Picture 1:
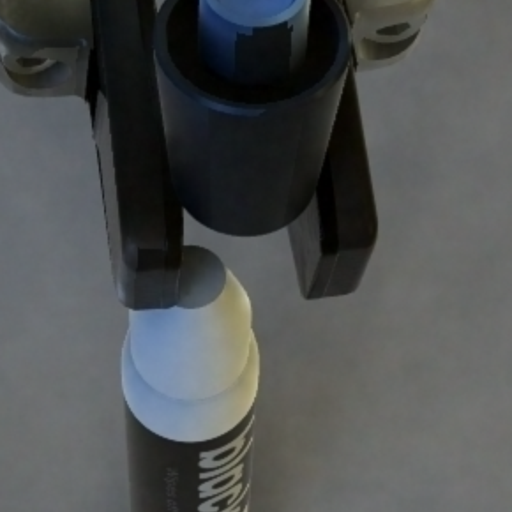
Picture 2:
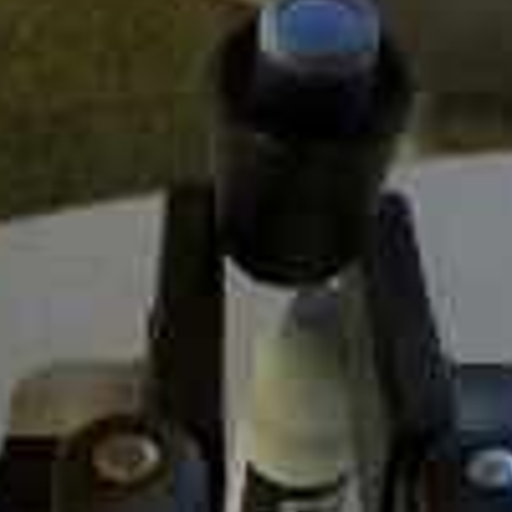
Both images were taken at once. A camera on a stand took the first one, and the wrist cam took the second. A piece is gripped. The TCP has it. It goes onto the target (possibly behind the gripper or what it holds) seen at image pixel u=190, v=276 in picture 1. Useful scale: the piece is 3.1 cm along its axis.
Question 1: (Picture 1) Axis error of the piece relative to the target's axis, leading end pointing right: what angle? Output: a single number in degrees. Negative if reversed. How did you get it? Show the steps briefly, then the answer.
Leading end at [244, 178]
20 mm back along its center line: [251, 58]
If it were straight, that would be at [249, 75]
The difference has a component of 1.0 px right
At about 10.39 px/mm, that's 1.0 / 10.39 = 0.1 mm
Its upper end leans asin(0.1 / 20) = 0° that way
So: 0
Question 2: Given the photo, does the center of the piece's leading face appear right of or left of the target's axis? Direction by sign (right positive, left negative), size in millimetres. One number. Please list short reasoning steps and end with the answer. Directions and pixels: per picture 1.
Leading end at [244, 178], target at [190, 276]
Gap along the axis ≈ 16.5 mm
Pushed straight on, it lands at [240, 250]
Its miss has a component of 48.6 px right
Scale that way ≈ 8.83 px/mm
Offset = 48.6 / 8.83 = 5.5 mm
So: 5.5
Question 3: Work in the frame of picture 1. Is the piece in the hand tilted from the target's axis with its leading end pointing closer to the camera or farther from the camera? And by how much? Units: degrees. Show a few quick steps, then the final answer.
If it were straight, the piece would be seen about 30° from end-on
It's seen about 35° from end-on
Its upper end leans 35 - 30 = 5° farther from the camera, so its leading end points closer to the camera
So: Closer, 5 degrees
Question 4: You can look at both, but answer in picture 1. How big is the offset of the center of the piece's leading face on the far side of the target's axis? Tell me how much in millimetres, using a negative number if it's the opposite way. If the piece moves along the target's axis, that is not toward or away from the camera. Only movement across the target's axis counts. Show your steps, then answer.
Picture 1: leading end at [244, 178], target at [190, 276]
Picture 2: leading end at [290, 231], target at [325, 309]
Let g be the gap along the axis, d the offset away from picture 1's camera, and s the offset to the right in picture 1
s ≈ 5.5 mm
In picture 1 it looks 10.3 mm out along the axis: 0.45 g + 0.89 d - 0.03 s = 10.3
In picture 2 it looks 7.3 mm out along the axis: 0.63 g - 0.78 d - 0.04 s = 7.3
Solving: g = 16.3 mm, d = 3.5 mm
So: 3.5
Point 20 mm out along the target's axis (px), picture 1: [190, 189]
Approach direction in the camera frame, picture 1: [-0.01, 0.52, 0.85]
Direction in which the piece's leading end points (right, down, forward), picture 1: [-0.01, 0.60, 0.80]
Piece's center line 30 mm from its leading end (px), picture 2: [320, 22]
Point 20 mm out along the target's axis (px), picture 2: [349, 193]
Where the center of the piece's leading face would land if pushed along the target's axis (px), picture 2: [275, 325]
